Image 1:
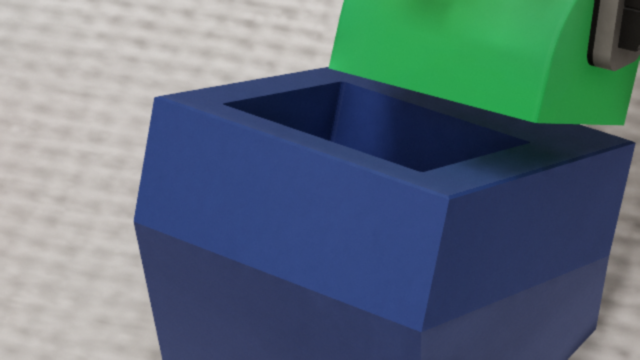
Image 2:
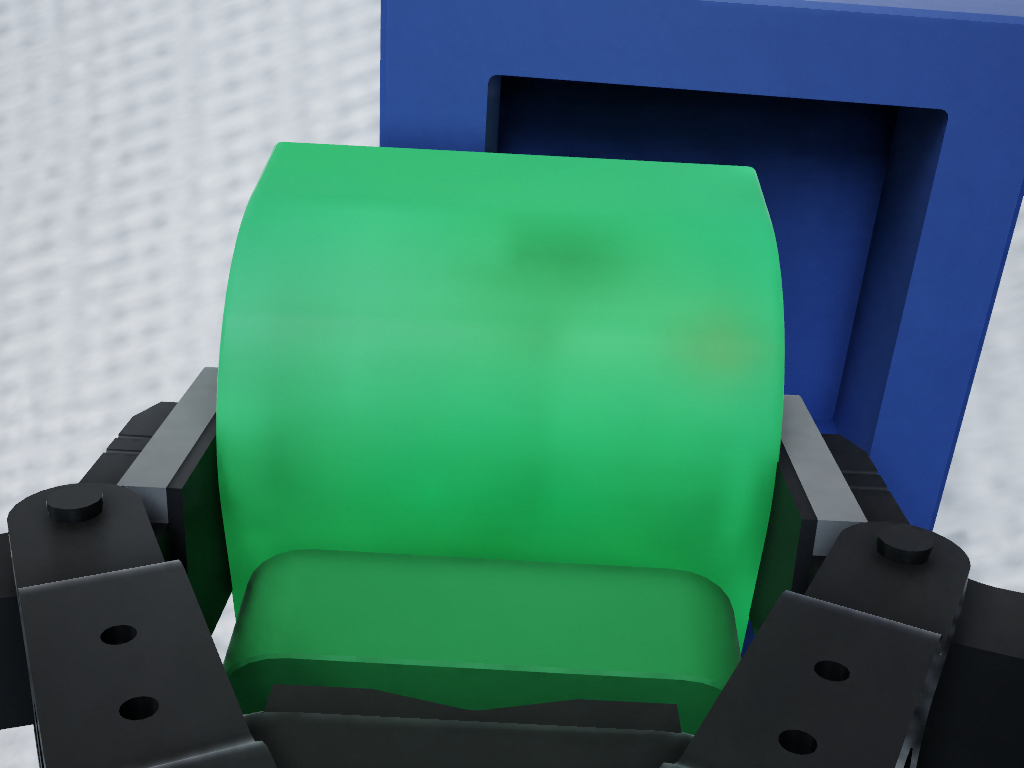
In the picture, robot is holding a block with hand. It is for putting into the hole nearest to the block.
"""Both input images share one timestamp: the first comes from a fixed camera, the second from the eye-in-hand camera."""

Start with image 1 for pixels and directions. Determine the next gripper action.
Swing the block's tail end 8 degrees towards the camera, pivoting on its leading end. Move the block 25.4 mm left and 8.0 mm away from the camera. Then guide it straight in.

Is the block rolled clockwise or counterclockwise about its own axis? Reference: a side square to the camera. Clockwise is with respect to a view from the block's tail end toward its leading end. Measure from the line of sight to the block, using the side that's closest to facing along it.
Clockwise
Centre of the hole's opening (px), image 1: x=379, y=123
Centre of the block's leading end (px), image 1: x=479, y=97
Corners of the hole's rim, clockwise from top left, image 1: x=220, y=103, x=342, y=81, x=531, y=142, x=421, y=172
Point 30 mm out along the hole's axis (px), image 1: x=400, y=18
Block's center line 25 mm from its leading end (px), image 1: x=499, y=7
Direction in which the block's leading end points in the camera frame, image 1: [-0.21, 0.97, 0.13]
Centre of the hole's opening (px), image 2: x=688, y=302
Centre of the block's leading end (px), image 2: x=505, y=355
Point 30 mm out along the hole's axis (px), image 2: x=701, y=395
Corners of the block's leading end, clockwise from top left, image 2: x=273, y=141, x=757, y=166, x=694, y=529, x=302, y=507
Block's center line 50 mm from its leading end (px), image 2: x=488, y=611
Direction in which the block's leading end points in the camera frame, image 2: [0.03, -0.57, 0.82]
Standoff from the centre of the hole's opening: 14.7 mm
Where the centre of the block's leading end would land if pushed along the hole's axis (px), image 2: x=513, y=313
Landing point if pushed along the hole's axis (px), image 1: x=468, y=148
